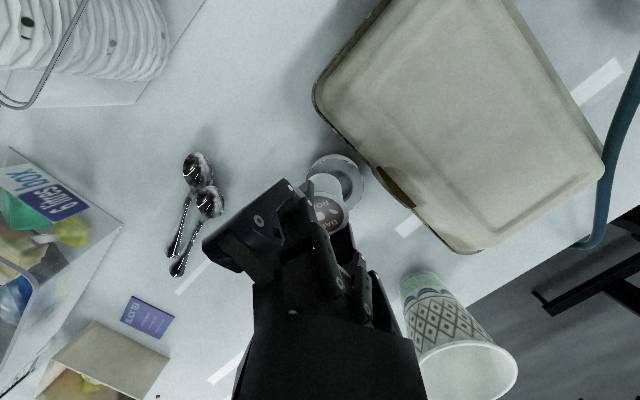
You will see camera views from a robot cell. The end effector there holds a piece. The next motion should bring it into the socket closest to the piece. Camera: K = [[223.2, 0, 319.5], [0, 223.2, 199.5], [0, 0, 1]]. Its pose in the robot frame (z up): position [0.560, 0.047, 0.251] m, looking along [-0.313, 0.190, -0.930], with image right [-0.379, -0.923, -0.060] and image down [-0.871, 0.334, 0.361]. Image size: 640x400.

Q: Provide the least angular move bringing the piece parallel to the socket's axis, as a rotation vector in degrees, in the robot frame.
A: [7, 13, 0]

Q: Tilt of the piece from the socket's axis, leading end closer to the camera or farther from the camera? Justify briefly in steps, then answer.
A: Leading end at (323, 188)
30 mm back along its center line: (321, 205)
If it were straight, that would be at (321, 198)
The difference has a component of 7.5 px farther from the camera
At about 1.0 px/mm, that's 7.5 / 1.0 = 7.5 mm
Its back end leans asin(7.5 / 30) = 14° that way, so its leading end points closer to the camera
Answer: Closer

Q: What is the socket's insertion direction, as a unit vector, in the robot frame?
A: [0.00, 0.00, -1.00]

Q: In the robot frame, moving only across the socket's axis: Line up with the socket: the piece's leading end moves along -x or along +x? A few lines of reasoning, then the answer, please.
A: Move right ≈ 11.1 mm, along [-0.43, -0.90, 0.00]
Move farther from the camera ≈ 0.4 mm, along [-0.90, 0.43, 0.00]
x: 11.1 × -0.43 + 0.4 × -0.9 = -5.1 mm
Answer: -x

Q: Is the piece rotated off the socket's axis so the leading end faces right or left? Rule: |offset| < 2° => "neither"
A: neither

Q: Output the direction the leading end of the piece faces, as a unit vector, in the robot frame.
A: [0.22, -0.12, -0.97]

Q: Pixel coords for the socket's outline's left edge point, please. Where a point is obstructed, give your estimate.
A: (315, 186)

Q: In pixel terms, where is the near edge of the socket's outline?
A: (335, 169)

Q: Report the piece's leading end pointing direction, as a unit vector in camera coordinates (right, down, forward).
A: [0.09, -0.58, 0.81]

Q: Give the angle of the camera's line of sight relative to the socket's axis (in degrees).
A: 18°

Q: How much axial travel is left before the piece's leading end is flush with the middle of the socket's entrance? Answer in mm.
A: Can't tell exactly from this far: roughly 0 to 17 mm. A closer look would help.

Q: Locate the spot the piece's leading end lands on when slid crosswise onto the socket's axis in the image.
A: (334, 189)

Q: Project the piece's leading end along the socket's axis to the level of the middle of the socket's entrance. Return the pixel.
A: (323, 186)
